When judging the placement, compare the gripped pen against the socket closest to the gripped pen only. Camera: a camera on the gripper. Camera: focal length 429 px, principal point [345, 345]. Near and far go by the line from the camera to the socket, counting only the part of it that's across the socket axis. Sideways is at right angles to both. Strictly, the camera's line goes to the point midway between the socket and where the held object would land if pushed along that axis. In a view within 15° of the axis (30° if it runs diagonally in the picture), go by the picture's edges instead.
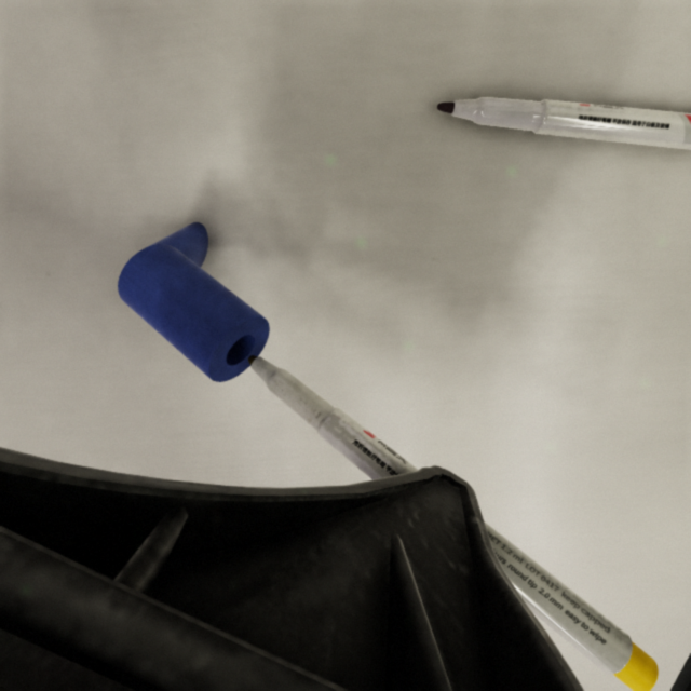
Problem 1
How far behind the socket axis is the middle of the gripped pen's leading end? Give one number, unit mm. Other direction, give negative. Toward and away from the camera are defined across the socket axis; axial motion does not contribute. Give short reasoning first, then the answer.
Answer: Leading end at [249, 357], socket at [240, 350]
Gap along the axis ≈ 1.0 mm
Pushed straight in, it lands at [247, 355]
Its miss has a component of 8.6 px away from the viewer
Scale that way ≈ 1.53 px/mm
Offset = 8.6 / 1.53 = 5.6 mm
Answer: +5.6

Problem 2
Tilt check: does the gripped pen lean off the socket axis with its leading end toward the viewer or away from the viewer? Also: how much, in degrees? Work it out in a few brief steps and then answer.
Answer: If it were straight, the gripped pen would be seen about 63° from end-on
It's seen about 68° from end-on
Its tail end leans 68 - 63 = 5° away from the viewer, so its leading end points toward the viewer
Answer: 5 deg toward
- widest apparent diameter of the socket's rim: 38 px
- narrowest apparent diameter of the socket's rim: 18 px
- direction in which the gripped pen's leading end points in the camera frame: [-0.78, -0.58, 0.22]
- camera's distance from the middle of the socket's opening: 13.2 cm
